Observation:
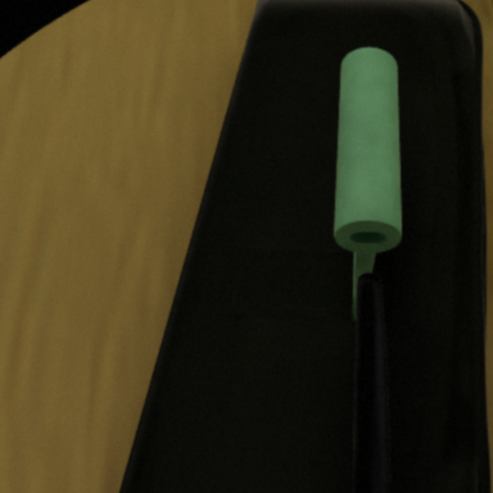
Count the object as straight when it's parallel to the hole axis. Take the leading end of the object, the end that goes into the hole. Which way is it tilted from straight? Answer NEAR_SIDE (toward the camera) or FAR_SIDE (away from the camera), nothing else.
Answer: NEAR_SIDE

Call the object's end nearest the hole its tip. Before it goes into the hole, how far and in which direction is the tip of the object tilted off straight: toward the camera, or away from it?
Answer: 15° toward the camera

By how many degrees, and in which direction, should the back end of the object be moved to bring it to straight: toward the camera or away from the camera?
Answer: 15°, toward the camera

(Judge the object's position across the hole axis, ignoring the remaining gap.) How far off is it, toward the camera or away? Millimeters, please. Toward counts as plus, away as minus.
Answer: +1.6 mm

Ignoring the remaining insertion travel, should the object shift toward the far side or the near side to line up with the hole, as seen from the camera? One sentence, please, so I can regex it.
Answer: It should shift toward the far side.
